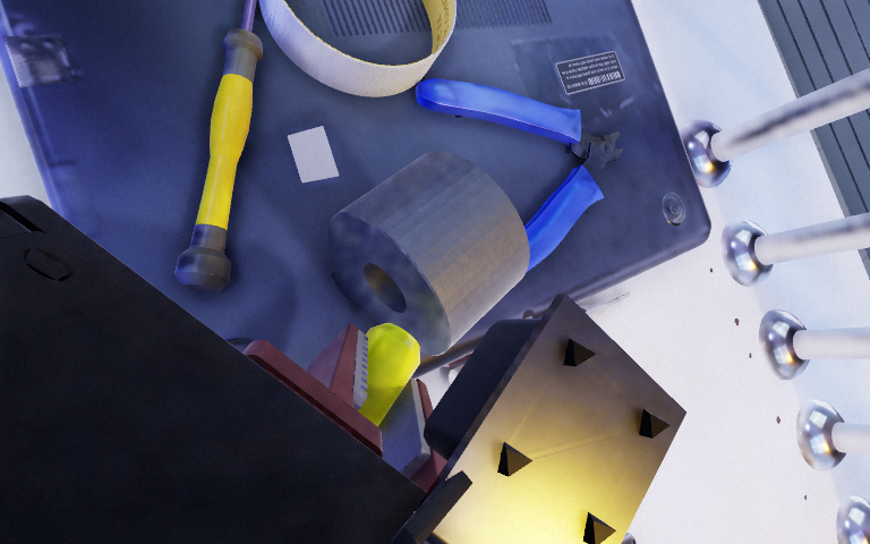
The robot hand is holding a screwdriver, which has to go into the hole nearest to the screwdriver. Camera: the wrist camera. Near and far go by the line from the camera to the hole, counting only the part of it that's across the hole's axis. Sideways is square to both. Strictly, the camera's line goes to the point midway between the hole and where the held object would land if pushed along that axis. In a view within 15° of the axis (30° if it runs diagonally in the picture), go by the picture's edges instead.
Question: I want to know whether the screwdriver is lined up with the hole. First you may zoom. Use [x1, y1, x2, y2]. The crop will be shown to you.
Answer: [320, 200, 520, 400]
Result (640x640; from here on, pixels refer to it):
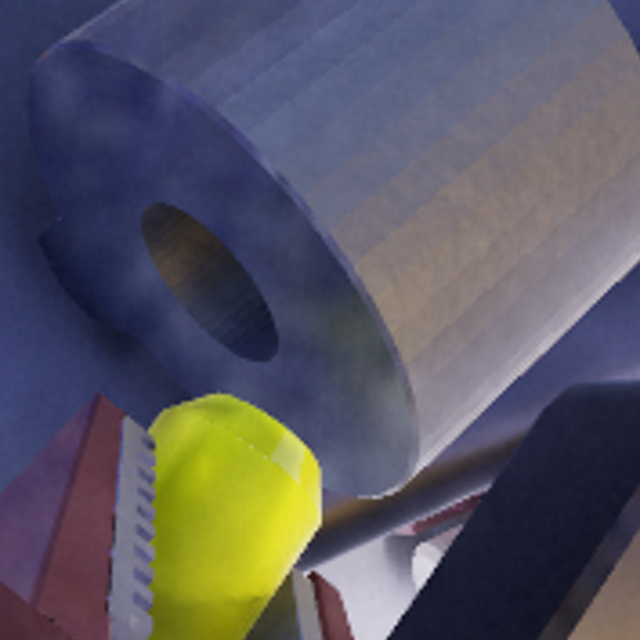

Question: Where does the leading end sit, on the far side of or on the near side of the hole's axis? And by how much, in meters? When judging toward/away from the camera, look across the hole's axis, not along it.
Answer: near side, 0.010 m

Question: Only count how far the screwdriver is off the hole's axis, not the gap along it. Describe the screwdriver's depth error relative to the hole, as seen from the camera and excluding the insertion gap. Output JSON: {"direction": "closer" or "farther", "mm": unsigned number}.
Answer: {"direction": "closer", "mm": 10}

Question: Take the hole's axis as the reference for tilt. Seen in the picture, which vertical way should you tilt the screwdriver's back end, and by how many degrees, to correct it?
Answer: Up, 13°

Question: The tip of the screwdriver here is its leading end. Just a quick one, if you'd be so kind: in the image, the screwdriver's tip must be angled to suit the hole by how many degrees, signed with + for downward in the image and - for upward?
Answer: +13°
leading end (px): (263, 434)
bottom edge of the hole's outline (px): (272, 359)
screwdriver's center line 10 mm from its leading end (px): (206, 517)
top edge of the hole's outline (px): (144, 208)
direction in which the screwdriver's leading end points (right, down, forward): [0.52, -0.74, 0.41]
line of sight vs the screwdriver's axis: 73°
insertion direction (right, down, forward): [0.68, -0.57, 0.45]
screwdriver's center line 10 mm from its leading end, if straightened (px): (189, 500)
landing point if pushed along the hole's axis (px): (331, 374)
